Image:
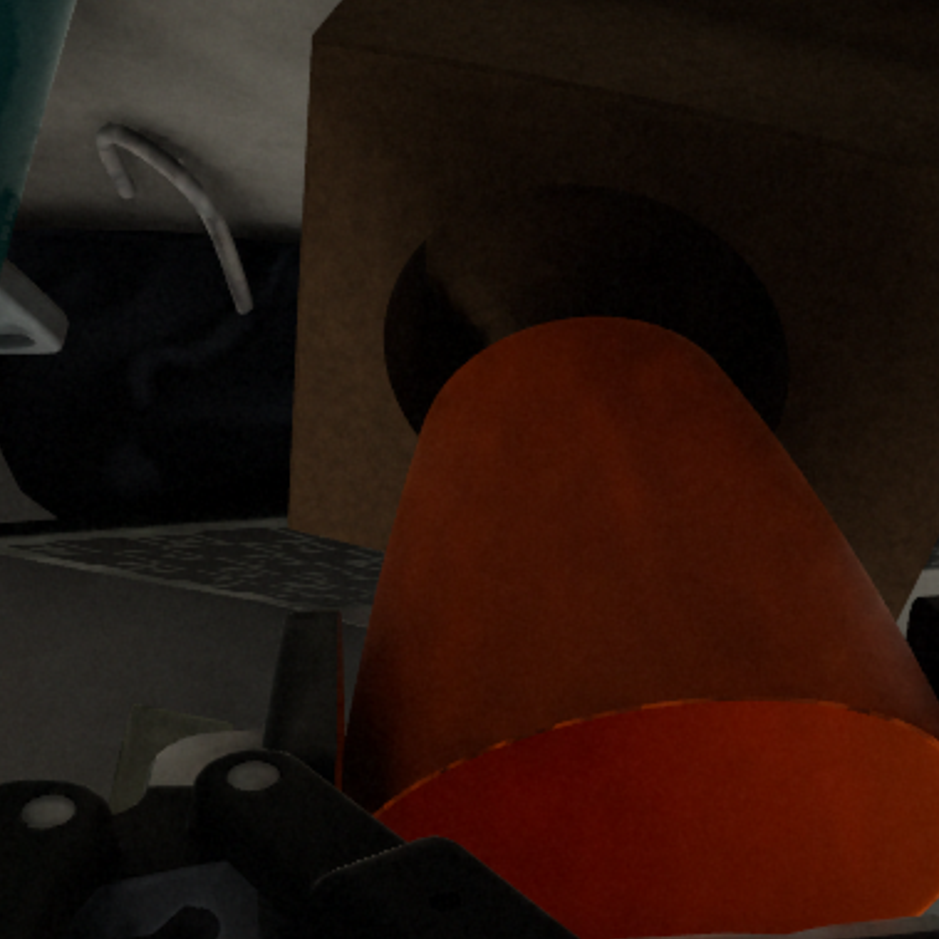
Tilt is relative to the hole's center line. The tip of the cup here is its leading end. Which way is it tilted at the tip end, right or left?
left

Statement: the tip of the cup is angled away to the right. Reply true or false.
false

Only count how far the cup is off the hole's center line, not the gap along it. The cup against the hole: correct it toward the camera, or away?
toward the camera

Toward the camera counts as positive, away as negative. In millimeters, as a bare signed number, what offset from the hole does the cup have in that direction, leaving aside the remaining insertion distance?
-9.0

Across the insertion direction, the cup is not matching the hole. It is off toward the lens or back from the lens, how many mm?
Back from the lens, 9.0 mm.

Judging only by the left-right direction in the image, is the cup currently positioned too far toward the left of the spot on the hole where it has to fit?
No
